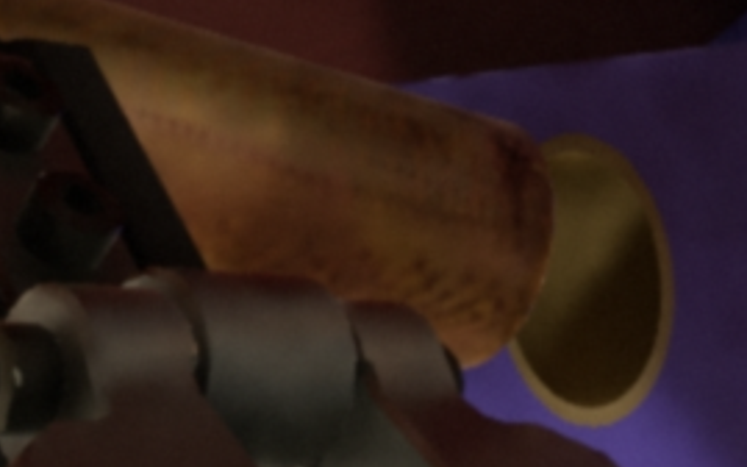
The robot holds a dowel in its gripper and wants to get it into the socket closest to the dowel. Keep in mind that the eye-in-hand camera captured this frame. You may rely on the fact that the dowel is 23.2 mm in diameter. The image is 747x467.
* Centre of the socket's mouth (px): (577, 279)
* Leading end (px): (485, 245)
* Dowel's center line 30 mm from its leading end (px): (203, 171)
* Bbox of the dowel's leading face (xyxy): [415, 125, 561, 368]
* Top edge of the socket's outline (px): (565, 151)
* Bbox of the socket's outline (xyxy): [502, 151, 661, 407]
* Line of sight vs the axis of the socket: 52°
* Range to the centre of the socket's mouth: 20.4 cm
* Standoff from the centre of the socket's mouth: 12.7 mm
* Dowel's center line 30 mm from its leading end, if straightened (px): (200, 269)
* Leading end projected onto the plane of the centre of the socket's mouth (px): (591, 236)

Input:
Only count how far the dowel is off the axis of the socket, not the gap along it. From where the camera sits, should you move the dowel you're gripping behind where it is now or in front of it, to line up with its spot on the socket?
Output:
Behind

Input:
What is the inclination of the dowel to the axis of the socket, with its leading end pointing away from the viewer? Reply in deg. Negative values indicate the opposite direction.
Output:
-1
